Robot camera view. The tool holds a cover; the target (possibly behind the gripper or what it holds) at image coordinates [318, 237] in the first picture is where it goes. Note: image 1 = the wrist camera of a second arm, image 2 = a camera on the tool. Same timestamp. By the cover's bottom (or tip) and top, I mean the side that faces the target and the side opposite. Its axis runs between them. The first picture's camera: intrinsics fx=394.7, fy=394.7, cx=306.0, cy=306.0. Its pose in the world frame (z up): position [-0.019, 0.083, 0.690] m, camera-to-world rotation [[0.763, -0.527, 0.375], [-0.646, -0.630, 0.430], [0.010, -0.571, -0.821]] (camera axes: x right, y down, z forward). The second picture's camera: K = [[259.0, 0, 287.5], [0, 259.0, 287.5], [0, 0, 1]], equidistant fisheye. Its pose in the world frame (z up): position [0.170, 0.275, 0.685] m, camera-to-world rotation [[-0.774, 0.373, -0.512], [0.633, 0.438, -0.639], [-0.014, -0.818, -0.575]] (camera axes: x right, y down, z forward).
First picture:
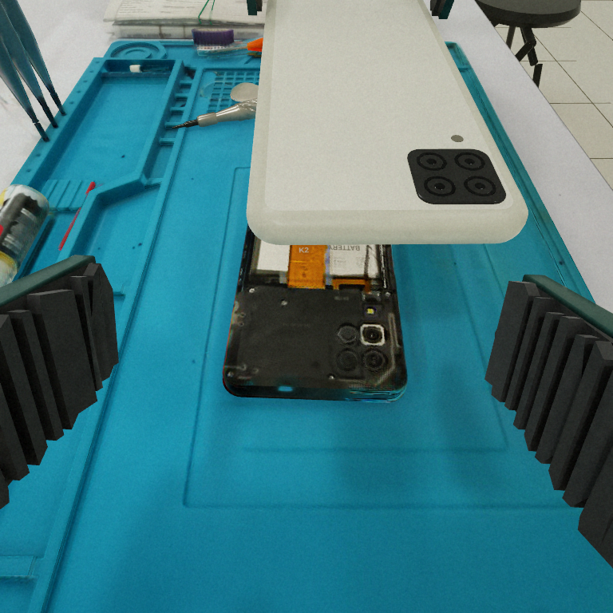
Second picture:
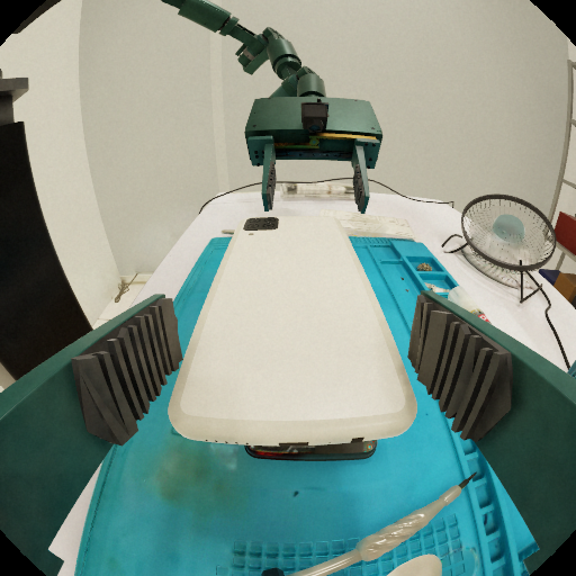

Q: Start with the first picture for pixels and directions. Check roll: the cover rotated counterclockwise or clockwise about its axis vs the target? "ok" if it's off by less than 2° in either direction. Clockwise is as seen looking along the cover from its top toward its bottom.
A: Counterclockwise
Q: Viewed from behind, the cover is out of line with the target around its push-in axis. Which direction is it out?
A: Counterclockwise
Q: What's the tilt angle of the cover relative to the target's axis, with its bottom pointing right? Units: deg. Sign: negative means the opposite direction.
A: 0
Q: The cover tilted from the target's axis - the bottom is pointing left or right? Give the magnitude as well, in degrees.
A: 0°
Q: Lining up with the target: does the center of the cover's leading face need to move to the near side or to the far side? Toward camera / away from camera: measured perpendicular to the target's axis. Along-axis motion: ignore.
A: Near side
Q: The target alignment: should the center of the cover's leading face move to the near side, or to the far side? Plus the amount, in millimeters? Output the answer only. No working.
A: Near side, 17.6 mm
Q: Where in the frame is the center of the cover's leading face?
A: (359, 90)
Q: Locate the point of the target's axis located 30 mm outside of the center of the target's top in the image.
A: (320, 189)
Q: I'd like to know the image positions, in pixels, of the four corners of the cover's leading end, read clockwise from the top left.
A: (267, 8), (418, 8), (529, 244), (245, 246)
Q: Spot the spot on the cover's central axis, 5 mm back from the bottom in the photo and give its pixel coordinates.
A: (360, 77)
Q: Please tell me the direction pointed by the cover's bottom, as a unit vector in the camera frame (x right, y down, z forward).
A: [-0.01, 0.57, 0.82]
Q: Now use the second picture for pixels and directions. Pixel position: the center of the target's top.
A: (311, 345)
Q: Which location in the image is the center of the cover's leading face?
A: (290, 283)
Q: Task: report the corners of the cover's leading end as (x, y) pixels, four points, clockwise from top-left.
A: (240, 225), (337, 224), (418, 434), (167, 437)
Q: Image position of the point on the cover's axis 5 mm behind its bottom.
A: (290, 275)
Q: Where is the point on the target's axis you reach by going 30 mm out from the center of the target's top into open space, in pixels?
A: (313, 314)
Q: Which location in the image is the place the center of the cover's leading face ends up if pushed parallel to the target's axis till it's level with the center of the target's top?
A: (291, 363)
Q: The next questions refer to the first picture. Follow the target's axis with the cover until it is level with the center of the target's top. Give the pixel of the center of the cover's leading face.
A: (344, 215)
